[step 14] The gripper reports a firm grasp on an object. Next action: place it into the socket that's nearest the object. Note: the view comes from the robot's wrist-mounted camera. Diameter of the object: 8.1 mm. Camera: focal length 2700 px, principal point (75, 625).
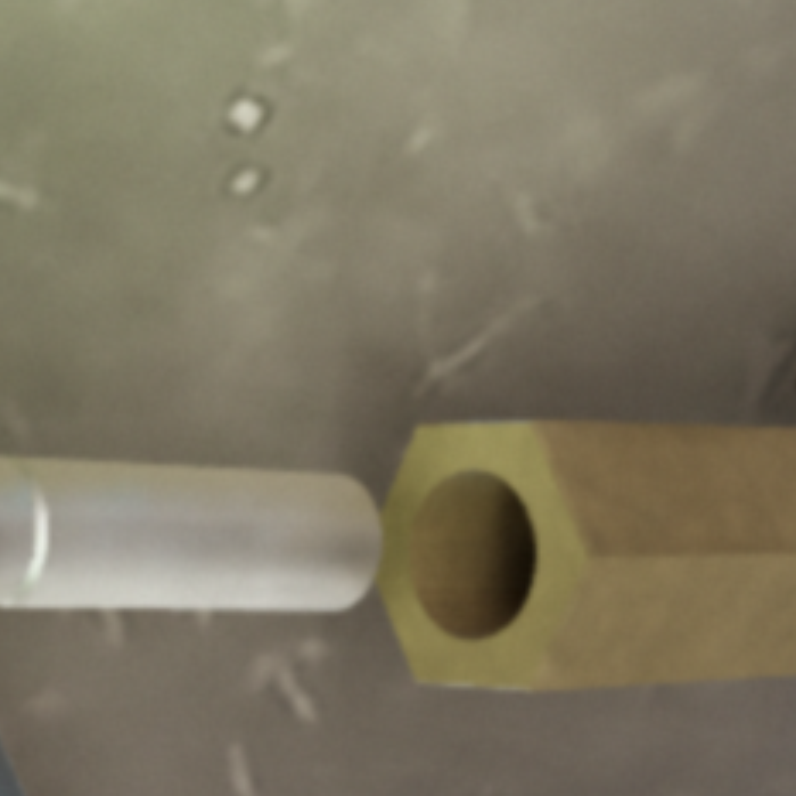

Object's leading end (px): (343, 542)
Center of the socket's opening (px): (471, 554)
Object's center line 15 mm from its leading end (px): (145, 536)
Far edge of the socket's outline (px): (408, 555)
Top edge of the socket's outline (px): (470, 468)
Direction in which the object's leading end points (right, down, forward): [0.79, 0.00, 0.61]
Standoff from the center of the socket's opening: 4 mm
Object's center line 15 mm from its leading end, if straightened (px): (149, 544)
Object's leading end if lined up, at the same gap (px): (420, 555)
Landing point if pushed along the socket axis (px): (393, 542)
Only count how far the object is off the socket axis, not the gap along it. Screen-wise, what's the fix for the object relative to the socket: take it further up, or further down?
Take it further down on the screen.
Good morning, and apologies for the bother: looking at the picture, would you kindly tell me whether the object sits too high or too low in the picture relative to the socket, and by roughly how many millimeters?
Too high, by 1 mm
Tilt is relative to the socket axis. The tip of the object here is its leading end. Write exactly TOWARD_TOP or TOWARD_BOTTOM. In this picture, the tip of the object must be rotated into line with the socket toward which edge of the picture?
TOWARD_TOP
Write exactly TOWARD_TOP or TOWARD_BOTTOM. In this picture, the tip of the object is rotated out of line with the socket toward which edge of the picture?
TOWARD_BOTTOM
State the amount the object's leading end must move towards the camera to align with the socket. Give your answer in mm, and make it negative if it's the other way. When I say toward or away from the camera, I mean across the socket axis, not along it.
+6
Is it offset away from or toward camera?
Away
